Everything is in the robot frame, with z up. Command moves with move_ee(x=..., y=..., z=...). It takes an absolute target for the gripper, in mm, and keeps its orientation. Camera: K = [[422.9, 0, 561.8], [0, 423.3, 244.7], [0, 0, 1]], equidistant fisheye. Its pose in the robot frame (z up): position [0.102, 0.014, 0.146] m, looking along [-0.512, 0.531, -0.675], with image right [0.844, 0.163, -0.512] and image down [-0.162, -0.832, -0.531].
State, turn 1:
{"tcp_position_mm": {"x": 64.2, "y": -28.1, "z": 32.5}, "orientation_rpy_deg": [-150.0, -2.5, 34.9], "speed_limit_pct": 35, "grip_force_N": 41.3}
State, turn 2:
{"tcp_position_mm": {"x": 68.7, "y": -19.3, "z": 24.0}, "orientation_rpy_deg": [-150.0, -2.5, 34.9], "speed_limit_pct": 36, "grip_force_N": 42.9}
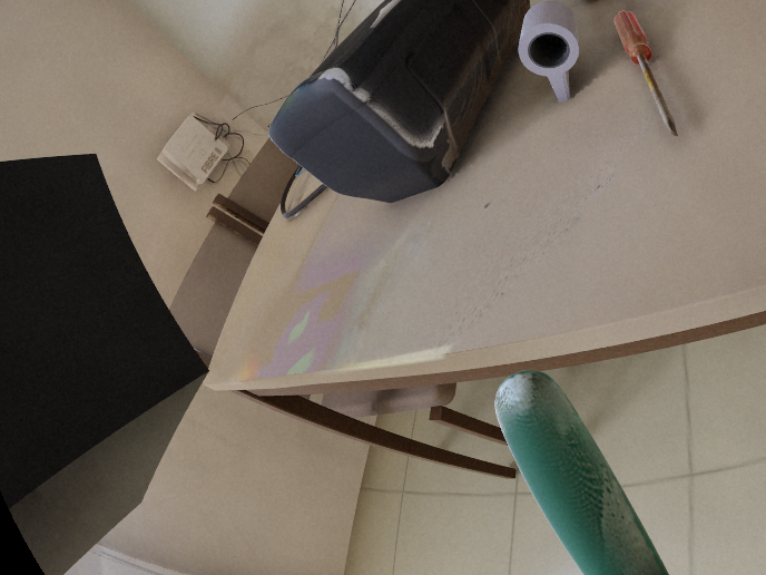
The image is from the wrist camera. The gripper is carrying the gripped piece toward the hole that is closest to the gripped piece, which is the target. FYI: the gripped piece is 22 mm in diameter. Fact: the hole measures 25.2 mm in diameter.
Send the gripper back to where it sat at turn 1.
move_ee(x=64.2, y=-28.1, z=32.5)
